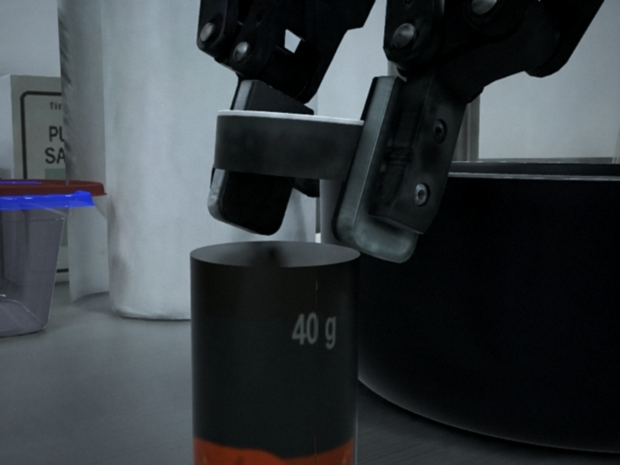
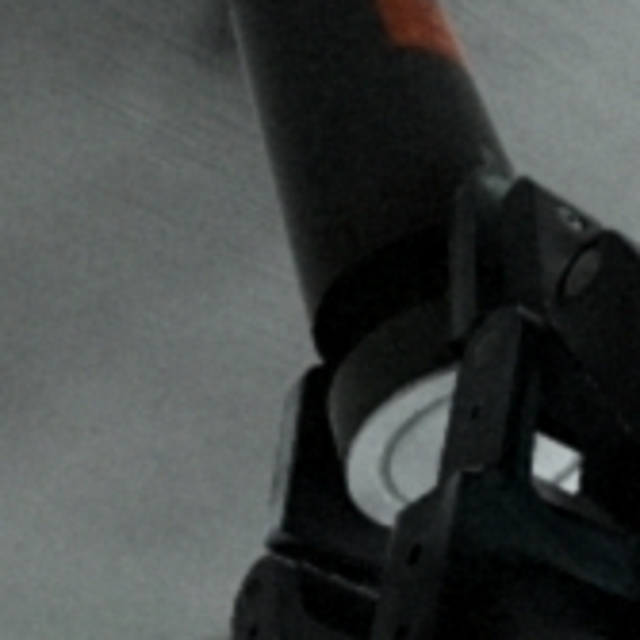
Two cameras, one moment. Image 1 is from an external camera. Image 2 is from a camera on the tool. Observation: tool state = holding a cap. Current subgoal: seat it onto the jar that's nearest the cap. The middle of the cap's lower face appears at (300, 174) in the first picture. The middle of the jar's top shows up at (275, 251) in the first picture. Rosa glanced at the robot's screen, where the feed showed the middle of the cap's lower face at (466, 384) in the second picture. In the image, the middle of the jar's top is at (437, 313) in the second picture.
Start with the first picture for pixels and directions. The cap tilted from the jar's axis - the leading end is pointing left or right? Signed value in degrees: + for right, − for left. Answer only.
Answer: -4.4
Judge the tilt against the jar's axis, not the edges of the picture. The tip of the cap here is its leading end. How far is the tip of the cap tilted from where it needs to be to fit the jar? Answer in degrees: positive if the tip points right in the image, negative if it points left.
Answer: -4.4°
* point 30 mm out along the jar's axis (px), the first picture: (275, 124)
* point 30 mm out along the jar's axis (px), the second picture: (490, 468)
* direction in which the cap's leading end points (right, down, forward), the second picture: [-0.21, -0.59, 0.78]
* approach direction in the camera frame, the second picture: [-0.23, -0.64, 0.73]
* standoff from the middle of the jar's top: 18 mm
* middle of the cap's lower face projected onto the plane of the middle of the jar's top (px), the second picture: (434, 290)
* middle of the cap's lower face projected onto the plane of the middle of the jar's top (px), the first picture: (300, 252)
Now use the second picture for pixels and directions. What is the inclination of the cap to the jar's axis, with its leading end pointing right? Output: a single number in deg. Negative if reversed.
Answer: 0.1
